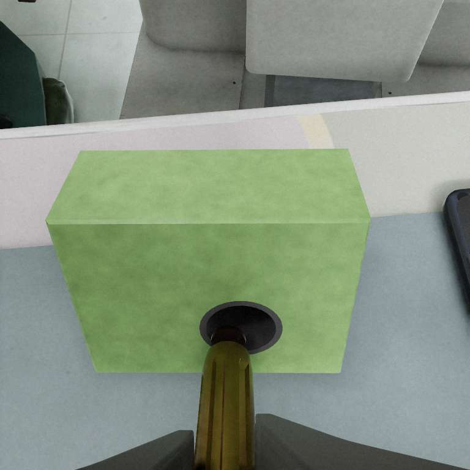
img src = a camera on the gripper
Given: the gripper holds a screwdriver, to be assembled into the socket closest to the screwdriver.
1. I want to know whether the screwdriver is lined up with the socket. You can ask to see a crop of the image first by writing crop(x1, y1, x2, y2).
crop(90, 220, 340, 470)
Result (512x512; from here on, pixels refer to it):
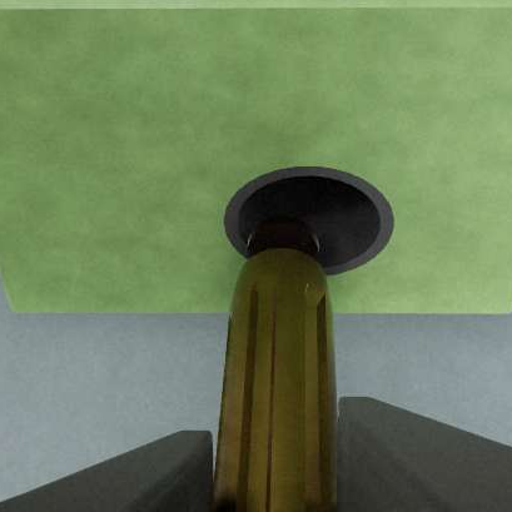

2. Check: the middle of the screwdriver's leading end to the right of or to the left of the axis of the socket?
Left

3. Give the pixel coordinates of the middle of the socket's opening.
(308, 224)

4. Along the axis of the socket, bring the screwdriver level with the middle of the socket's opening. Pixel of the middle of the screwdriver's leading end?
(283, 234)

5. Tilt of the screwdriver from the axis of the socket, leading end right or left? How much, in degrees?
0 deg

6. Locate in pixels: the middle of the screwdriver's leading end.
(283, 244)

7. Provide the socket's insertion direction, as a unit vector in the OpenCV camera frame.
[0.01, -0.63, 0.77]

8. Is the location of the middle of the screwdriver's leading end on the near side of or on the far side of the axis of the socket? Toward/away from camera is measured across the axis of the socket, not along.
Far side

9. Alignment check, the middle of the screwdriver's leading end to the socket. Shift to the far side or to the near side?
Near side

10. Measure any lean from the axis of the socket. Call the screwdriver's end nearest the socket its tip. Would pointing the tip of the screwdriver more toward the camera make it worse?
No

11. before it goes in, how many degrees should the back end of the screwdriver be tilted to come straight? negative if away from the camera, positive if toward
-14°

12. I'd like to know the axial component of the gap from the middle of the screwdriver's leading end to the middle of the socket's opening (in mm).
1.4

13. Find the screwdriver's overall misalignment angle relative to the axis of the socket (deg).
14
